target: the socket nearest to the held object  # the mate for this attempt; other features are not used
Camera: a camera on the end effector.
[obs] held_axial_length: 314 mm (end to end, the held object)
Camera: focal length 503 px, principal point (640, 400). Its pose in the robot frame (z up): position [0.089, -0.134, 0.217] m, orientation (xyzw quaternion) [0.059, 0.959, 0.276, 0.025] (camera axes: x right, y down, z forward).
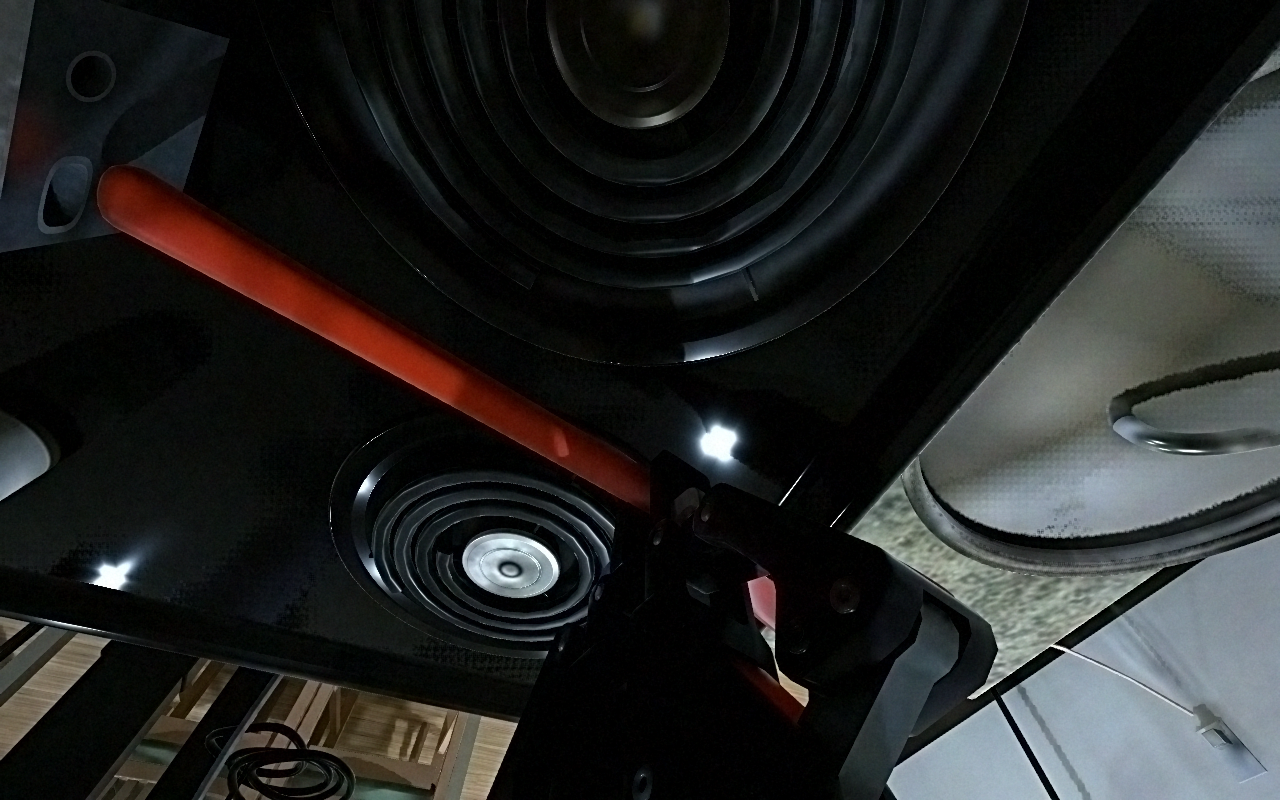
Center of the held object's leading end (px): (105, 184)
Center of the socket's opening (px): (65, 195)
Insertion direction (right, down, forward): [-0.82, -0.50, -0.30]
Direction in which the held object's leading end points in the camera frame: [-0.82, -0.51, -0.28]
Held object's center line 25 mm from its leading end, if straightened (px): (212, 243)
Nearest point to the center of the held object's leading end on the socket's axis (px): (96, 211)
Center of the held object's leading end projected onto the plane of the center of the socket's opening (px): (75, 167)
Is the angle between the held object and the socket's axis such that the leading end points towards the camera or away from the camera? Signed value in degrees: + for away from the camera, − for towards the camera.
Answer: +1
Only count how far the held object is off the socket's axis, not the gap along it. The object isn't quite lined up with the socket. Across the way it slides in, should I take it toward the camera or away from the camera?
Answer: away
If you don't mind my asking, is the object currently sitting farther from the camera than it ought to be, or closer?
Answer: closer
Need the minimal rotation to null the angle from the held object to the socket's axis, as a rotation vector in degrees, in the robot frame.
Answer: [-1, -1, 0]
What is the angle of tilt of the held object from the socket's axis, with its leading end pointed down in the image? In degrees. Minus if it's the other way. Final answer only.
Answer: -1
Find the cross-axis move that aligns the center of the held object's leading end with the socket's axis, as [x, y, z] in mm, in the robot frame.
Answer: [5.1, 5.5, 1.8]
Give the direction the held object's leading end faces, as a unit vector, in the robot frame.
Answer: [0.74, -0.68, -0.02]
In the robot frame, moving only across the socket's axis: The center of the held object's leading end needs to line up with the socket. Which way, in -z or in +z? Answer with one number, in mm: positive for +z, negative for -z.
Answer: +1.8
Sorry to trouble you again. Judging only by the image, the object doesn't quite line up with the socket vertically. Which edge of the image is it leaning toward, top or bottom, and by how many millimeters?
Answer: Top, 7.1 mm
